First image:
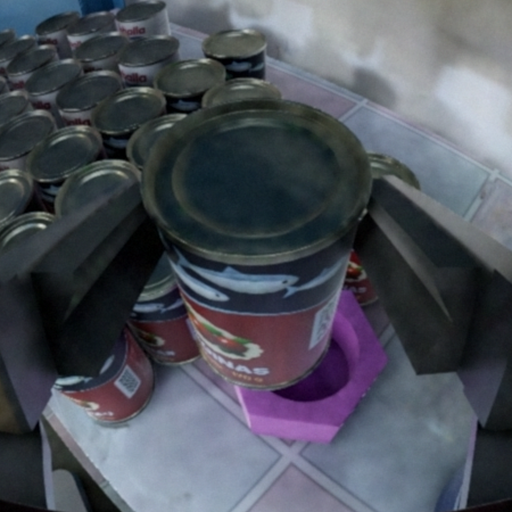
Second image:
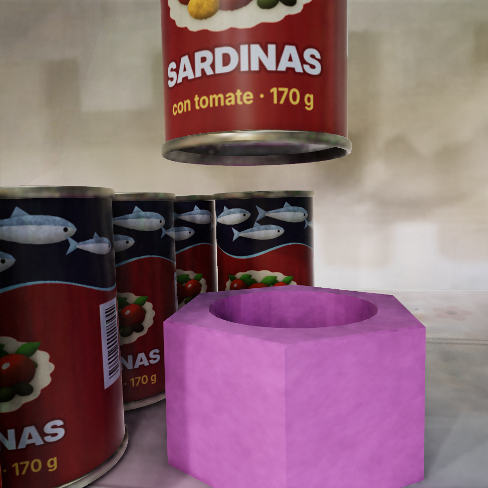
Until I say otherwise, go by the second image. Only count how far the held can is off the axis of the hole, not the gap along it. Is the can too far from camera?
No
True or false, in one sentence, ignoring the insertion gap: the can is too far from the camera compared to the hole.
False, it is not too far from the camera.
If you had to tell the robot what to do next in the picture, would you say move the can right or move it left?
I'd say move it right.
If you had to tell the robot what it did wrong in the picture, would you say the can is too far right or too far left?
I'd say it's too far left.
